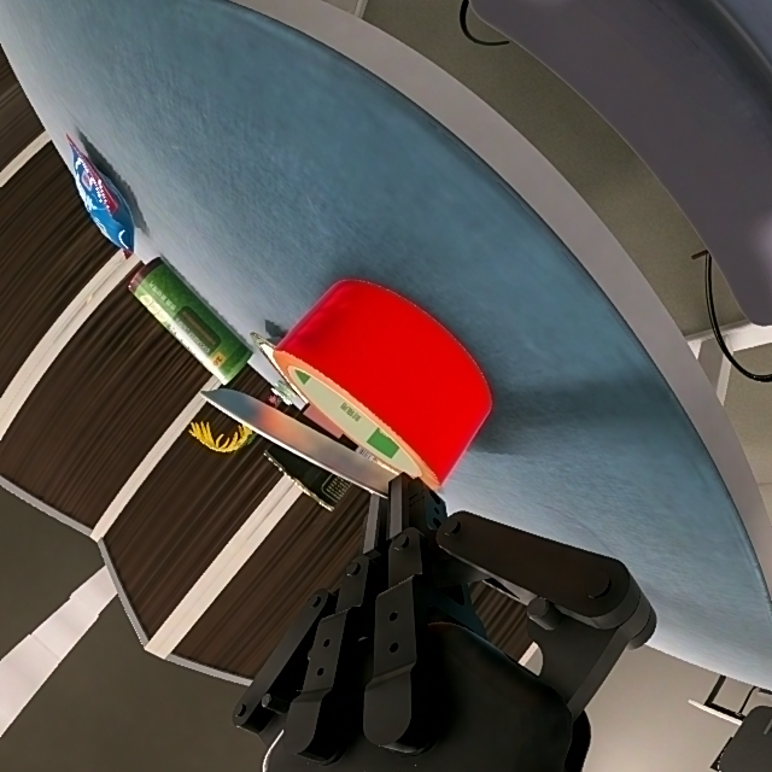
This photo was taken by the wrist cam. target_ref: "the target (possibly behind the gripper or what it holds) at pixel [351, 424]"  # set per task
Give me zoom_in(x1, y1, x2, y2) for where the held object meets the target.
zoom_in(140, 230, 510, 600)
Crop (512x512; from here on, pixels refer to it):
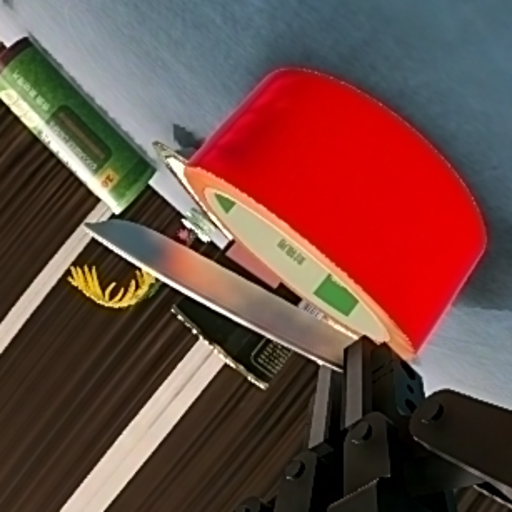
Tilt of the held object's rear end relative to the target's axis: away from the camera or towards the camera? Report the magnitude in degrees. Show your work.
If it were straight, the held object would be seen about 86° from end-on
It's seen about 89° from end-on
Its rear end leans 89 - 86 = 3° away from the camera, so its leading end points towards the camera
So: Away, 3°
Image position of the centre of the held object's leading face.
(259, 290)
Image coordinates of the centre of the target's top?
(292, 268)
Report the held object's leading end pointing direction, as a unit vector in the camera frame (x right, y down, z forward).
[0.45, -0.86, 0.22]
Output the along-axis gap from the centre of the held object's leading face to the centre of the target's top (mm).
10.9 mm
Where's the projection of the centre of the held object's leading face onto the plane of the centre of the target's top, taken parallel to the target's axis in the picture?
(276, 269)
